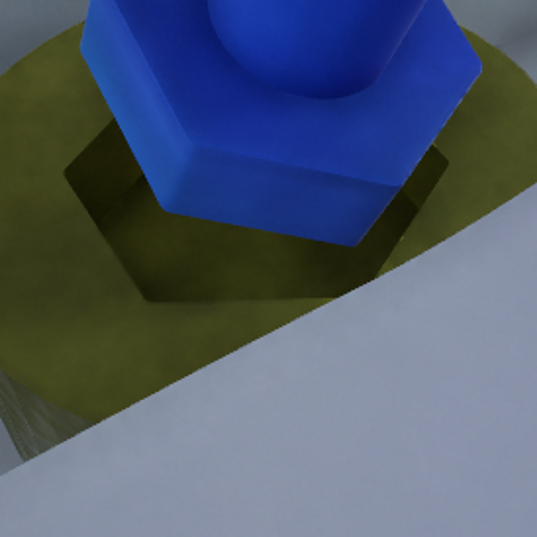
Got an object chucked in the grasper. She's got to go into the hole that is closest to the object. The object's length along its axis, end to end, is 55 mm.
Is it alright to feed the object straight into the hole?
No. Tilt the object's rear end 19 degrees to the left and 13 degrees further from the camera, pivoting on its bottom. Move the object 2.1 mm to the left. Then slide it straight in.
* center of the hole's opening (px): (256, 167)
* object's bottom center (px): (266, 92)
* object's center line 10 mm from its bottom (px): (289, 43)
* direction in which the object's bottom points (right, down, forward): [-0.32, 0.39, 0.86]
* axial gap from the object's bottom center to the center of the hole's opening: 12.0 mm
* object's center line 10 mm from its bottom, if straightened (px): (262, 28)
